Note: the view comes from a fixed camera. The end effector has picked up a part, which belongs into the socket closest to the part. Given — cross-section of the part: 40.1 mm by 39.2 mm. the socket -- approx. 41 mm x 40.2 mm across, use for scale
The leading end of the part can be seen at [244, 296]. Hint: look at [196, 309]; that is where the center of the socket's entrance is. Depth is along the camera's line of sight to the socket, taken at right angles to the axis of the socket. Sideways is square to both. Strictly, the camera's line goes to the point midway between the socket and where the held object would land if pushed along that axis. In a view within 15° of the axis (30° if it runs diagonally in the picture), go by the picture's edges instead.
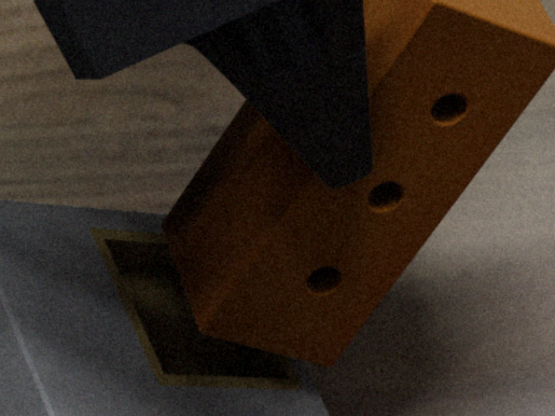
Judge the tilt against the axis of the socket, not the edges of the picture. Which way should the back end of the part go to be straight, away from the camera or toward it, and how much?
Toward the camera, 6 degrees.
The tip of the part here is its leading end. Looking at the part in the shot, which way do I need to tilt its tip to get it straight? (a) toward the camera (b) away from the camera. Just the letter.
b
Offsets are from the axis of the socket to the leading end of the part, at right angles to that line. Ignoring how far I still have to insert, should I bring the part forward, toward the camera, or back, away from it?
I should bring it forward.
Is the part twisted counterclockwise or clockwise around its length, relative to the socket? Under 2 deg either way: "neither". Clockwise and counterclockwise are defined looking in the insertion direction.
clockwise
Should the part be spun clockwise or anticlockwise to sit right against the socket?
anticlockwise
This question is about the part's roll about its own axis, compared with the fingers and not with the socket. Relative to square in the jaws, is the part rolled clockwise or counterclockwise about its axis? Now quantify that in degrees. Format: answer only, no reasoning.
counterclockwise, 19 deg
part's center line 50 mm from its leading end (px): [351, 147]
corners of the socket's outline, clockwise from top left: [104, 239], [226, 248], [288, 378], [164, 374]
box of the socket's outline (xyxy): [104, 239, 288, 378]
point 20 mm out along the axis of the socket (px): [241, 259]
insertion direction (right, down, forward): [-0.55, 0.61, 0.56]
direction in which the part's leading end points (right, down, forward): [-0.51, 0.72, 0.48]
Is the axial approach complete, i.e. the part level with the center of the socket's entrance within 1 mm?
no
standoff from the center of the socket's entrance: 8 mm
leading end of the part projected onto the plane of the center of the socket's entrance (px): [227, 315]
